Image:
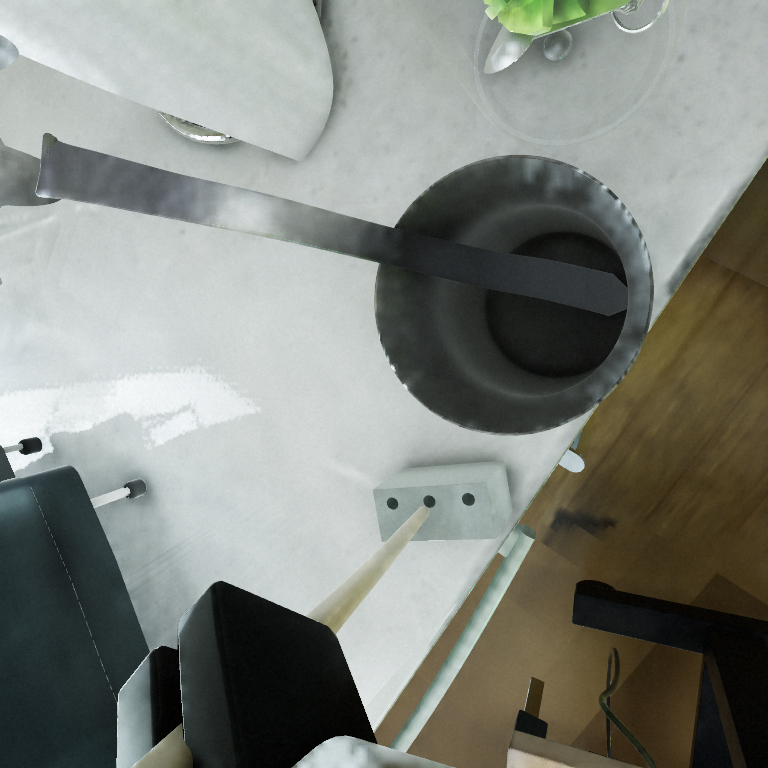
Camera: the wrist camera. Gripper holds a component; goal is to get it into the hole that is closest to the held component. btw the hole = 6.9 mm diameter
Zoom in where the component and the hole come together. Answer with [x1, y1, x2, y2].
[370, 470, 470, 570]
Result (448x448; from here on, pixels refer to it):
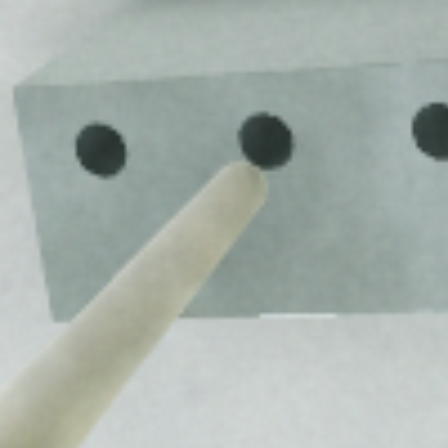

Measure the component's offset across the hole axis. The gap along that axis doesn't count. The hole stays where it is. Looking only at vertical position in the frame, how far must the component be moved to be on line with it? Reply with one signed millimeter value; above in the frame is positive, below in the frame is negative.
-1.7 mm

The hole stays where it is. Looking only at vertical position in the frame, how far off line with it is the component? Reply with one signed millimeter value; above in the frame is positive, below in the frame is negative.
+1.7 mm
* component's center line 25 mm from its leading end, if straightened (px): (164, 265)
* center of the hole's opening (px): (266, 141)
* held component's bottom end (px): (242, 186)
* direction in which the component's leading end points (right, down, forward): [0.17, 0.11, 0.98]

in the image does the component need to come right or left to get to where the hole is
left

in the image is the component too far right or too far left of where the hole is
too far right
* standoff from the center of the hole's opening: 20.3 mm

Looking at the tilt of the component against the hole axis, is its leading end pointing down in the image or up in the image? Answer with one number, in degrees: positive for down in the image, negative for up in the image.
13

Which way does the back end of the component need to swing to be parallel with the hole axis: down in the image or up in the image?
down
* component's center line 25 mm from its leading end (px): (217, 214)

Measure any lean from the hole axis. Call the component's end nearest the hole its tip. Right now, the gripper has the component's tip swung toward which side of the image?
Left

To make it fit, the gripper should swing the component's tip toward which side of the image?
Right
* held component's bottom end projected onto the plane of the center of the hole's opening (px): (297, 131)
